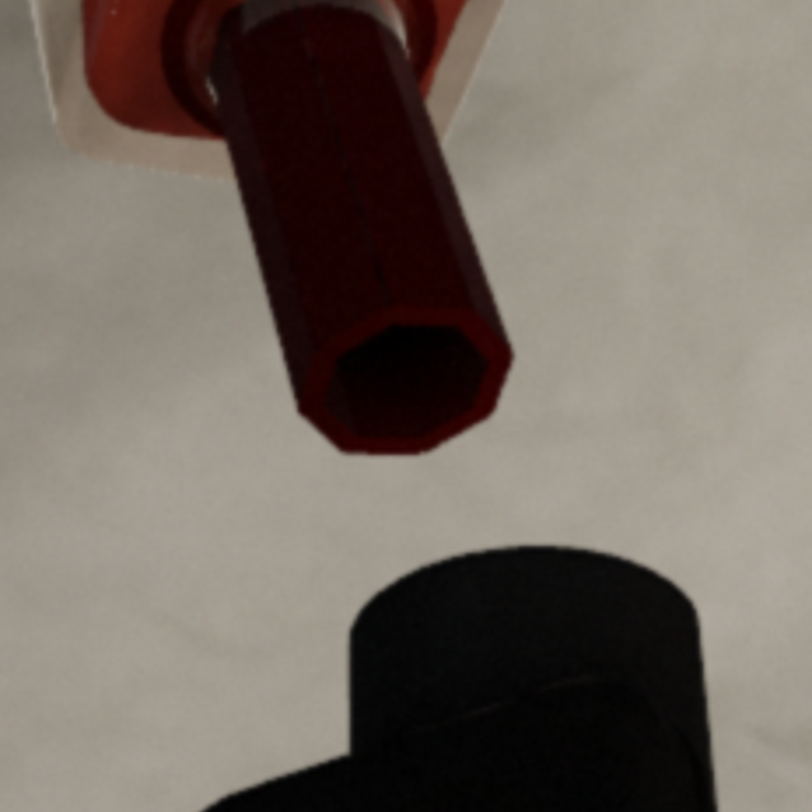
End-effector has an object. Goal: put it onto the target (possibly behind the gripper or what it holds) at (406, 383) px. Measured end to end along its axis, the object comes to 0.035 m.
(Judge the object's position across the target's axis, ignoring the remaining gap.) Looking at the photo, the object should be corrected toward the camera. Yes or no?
No
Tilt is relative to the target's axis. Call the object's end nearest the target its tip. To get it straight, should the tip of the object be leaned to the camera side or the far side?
Lean it 6° to the far side.
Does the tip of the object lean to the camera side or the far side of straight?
It leans to the camera side, by 6°.
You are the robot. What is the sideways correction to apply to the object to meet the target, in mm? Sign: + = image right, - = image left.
-1.9 mm
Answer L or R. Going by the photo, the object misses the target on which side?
R
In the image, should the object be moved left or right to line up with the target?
Left
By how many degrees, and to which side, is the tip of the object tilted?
13° to the right
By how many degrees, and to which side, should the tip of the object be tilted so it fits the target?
13° to the left
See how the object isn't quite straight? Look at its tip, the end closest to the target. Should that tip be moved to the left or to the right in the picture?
Left
